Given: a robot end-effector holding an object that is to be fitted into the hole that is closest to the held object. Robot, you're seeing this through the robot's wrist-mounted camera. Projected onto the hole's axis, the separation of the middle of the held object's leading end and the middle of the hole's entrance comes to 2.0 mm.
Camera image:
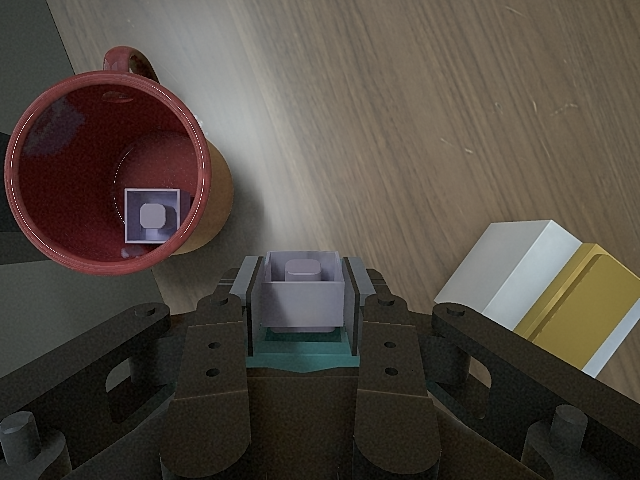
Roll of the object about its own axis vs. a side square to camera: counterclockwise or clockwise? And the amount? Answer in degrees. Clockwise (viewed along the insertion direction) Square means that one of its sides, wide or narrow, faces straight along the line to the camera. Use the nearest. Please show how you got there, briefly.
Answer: Across its leading end, its midline runs from (272, 315) to (333, 315)
Square to the camera, that would run from (272, 315) to (333, 315)
So it's rolled about 0°
So: 0°

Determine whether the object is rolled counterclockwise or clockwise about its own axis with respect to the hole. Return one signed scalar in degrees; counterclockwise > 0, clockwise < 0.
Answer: 2

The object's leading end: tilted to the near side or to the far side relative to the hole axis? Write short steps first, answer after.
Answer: Leading end at (302, 315)
20 mm back along its center line: (303, 273)
If it were straight, that would be at (303, 272)
The difference has a component of 0.9 px to the near side
At about 0.93 px/mm, that's 0.9 / 0.93 = 1.0 mm
Its back end leans asin(1.0 / 20) = 3° that way, so its leading end points to the far side
So: Far side

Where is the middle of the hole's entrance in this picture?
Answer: (303, 319)

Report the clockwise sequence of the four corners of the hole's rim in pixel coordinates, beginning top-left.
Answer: (267, 299), (341, 301), (347, 342), (256, 341)

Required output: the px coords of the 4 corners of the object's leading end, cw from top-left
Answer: (274, 300), (331, 300), (336, 332), (269, 333)

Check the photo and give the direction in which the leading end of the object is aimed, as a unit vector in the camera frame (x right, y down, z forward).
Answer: [-0.02, 0.94, 0.35]

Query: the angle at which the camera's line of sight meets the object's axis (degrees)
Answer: 58

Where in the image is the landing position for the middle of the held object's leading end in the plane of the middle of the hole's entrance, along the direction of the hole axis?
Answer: (302, 319)

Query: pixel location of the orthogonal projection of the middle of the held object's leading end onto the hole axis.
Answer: (303, 315)
